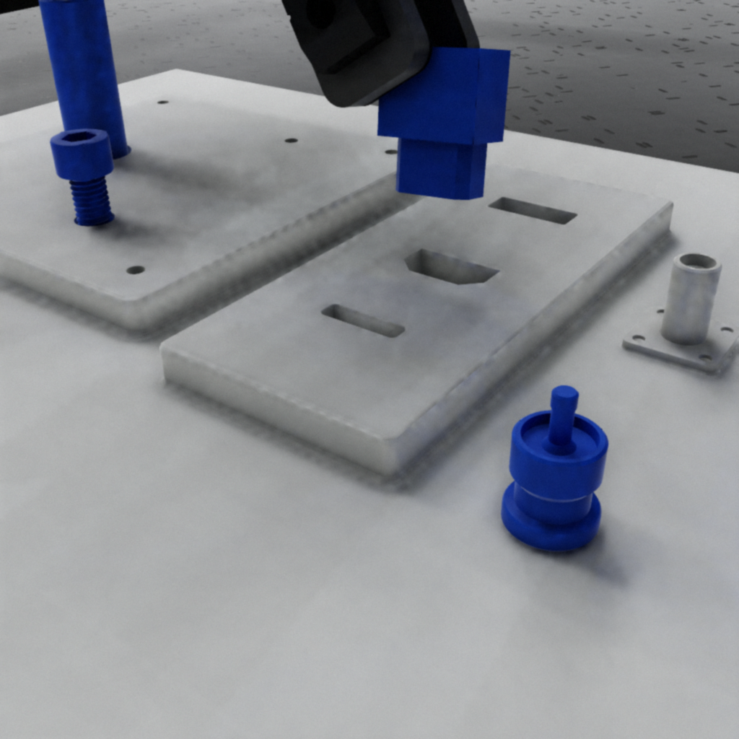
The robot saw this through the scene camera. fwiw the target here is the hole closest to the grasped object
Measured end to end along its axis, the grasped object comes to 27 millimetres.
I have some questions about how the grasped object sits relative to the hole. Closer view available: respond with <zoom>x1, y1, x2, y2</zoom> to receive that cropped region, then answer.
<zoom>250, 0, 650, 400</zoom>
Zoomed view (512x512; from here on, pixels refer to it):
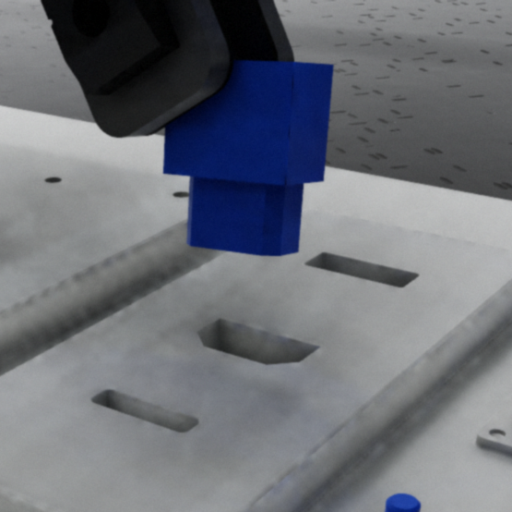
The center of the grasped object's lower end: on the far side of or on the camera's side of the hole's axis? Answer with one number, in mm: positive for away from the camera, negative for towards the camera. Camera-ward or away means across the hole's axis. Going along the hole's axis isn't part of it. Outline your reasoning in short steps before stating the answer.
Bottom at [238, 248], hole at [252, 342]
Gap along the axis ≈ 14.4 mm
Pushed straight in, it lands at [236, 334]
Its miss has a component of 7.3 px away from the camera
Scale that way ≈ 2.71 px/mm
Offset = 7.3 / 2.71 = 2.7 mm
So: 2.7
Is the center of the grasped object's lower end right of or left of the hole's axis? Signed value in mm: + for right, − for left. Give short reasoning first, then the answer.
Bottom at [238, 248], hole at [252, 342]
Gap along the axis ≈ 14.4 mm
Pushed straight in, it lands at [236, 334]
Its miss has a component of 16.8 px left
Scale that way ≈ 6.36 px/mm
Offset = 16.8 / 6.36 = 2.6 mm
So: -2.6
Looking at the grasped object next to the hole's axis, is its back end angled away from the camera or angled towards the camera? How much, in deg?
away, 13°
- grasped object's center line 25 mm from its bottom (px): [249, 73]
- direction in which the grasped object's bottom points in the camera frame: [-0.04, 0.94, 0.33]
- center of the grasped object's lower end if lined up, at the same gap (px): [255, 255]
